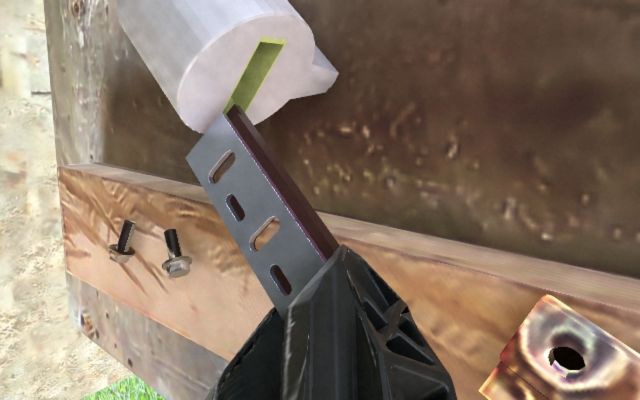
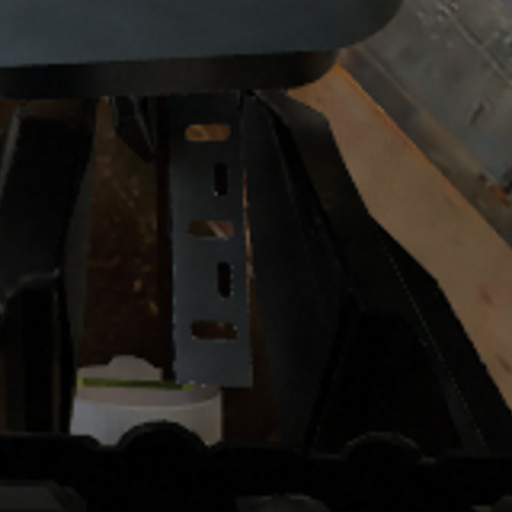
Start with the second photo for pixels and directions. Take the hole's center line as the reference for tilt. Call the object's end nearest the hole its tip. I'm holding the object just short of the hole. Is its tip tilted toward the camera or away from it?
Away from the camera.
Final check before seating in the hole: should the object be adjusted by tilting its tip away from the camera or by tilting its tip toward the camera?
It should be adjusted by tilting its tip 4.5° toward the camera.
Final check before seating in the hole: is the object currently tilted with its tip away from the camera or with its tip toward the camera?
It is tilted with its tip 4.5° away from the camera.
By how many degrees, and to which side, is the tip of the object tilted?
3.3° to the right
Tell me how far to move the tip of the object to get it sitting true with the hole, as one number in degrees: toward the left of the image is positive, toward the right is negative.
3.3°
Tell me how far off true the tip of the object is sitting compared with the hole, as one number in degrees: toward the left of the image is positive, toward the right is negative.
-3.3°
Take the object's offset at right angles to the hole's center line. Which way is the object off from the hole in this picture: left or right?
right
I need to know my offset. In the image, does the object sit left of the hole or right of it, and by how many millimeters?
Right of it, 18.5 mm
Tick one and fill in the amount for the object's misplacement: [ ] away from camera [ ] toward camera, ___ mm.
Toward camera, 5.2 mm
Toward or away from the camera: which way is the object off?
Toward the camera
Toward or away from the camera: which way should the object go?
Away from the camera
